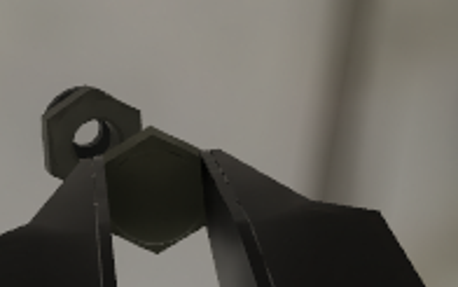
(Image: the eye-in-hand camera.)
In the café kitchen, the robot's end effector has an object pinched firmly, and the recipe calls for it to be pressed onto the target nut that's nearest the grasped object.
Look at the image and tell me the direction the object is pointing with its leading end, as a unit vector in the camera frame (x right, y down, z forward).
[0.00, -0.30, 0.96]

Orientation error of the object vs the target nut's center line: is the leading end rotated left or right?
right

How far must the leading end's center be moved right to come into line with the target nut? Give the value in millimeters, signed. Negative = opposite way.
0.0

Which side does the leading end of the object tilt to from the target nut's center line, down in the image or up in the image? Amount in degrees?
up, 11 degrees

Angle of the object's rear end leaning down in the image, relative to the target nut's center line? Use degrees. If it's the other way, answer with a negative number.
11

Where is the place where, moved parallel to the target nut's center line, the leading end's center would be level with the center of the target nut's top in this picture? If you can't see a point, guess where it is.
[97, 144]

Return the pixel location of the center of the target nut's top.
[97, 143]

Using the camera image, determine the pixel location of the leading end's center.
[152, 182]

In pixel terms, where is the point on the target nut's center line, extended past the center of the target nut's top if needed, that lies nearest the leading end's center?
[152, 180]

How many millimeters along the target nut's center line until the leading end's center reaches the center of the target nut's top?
Unclear from nearly end-on: roughly 17 to 35 mm. A look from the side would settle it.

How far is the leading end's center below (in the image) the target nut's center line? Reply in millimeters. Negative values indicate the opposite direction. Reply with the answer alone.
0.2
